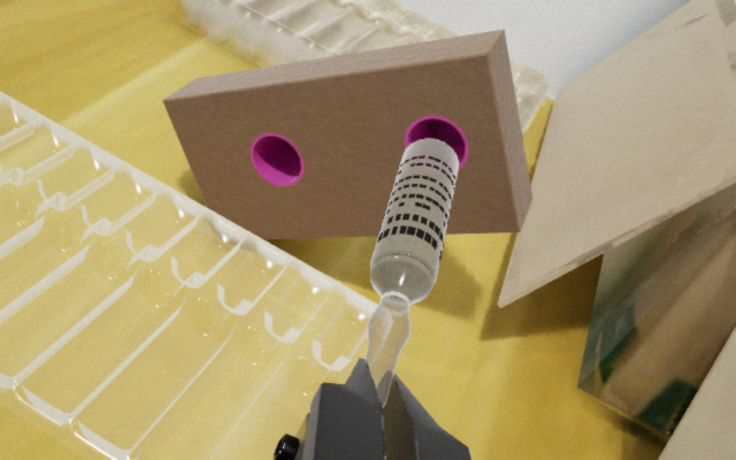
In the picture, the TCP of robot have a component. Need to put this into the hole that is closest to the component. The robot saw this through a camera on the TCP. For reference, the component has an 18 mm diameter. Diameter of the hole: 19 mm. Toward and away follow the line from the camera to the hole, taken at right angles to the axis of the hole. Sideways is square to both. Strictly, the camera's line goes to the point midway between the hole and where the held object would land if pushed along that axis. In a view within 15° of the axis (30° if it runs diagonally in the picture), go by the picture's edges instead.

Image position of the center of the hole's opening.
(436, 146)
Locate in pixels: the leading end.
(431, 159)
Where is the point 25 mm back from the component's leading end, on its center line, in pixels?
(418, 210)
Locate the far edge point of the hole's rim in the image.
(421, 167)
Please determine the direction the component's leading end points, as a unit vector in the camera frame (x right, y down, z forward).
[0.21, -0.66, 0.72]
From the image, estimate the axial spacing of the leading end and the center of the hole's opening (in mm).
4.7
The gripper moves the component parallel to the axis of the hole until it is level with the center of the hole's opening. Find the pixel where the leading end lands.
(435, 153)
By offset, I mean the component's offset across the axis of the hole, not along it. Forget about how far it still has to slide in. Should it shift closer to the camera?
Yes
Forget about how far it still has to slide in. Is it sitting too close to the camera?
No
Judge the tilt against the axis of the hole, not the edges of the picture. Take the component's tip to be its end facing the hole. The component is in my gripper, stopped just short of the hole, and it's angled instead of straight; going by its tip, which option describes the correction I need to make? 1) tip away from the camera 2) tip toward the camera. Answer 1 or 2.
1
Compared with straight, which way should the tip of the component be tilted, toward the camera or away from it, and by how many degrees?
Away from the camera, 3°
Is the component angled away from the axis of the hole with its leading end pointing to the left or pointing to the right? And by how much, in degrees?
12 degrees left
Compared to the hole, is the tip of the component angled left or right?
Left.
